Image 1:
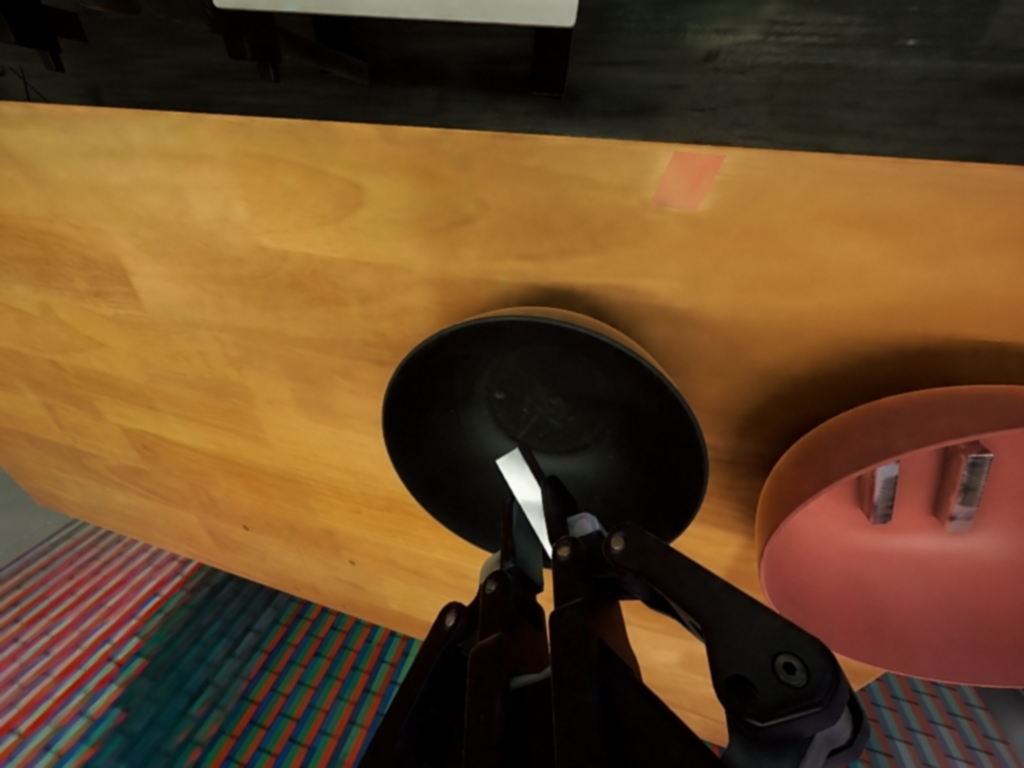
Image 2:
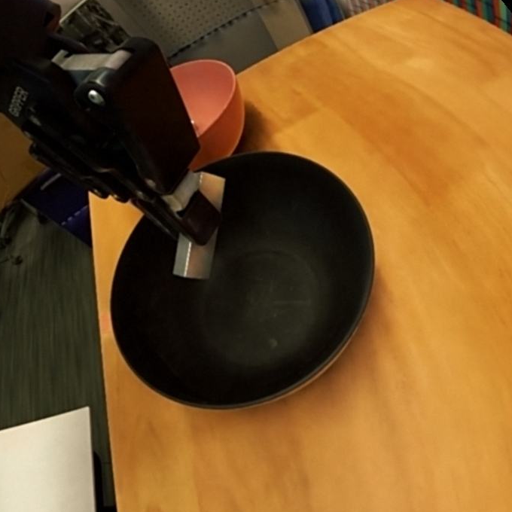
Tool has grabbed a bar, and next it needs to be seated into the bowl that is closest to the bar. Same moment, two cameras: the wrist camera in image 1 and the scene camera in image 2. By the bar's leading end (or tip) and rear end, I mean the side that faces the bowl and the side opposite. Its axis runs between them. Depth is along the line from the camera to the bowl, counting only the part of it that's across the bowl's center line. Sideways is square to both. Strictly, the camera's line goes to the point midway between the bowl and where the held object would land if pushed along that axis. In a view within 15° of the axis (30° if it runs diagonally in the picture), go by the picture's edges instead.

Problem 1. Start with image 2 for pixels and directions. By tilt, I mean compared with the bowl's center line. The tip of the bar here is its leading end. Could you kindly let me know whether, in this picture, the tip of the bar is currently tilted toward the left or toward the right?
The tip is tilted toward the right.
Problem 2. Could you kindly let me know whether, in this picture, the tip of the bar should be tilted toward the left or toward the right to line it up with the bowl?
The tip should be tilted toward the left.
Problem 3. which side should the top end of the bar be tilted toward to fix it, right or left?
right
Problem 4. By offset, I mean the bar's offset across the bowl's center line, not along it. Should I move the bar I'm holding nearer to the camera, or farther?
I should move it nearer.
